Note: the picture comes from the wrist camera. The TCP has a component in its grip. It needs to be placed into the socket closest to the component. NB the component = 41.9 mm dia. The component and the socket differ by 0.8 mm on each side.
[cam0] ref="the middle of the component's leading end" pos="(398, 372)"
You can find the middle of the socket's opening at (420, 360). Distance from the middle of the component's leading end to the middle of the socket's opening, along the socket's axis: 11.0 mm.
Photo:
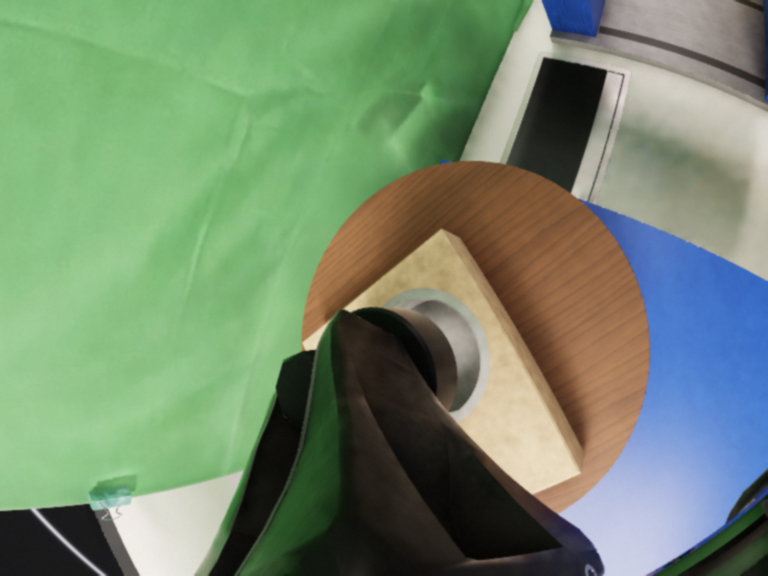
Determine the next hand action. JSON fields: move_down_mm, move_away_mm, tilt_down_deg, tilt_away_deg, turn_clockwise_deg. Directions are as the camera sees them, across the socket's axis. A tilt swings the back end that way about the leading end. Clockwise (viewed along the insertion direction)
{"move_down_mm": -2.5, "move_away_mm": -2.8, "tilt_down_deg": -1, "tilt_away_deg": 0, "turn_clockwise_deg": 0}
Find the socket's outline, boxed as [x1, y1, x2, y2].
[370, 297, 480, 421]
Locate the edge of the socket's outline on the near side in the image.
(478, 346)
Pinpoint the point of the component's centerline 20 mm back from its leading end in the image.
(360, 381)
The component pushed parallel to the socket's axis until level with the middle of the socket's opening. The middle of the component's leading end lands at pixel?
(415, 368)
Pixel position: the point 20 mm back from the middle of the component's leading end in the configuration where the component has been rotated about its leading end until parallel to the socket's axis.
(360, 380)
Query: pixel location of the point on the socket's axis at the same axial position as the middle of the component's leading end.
(404, 363)
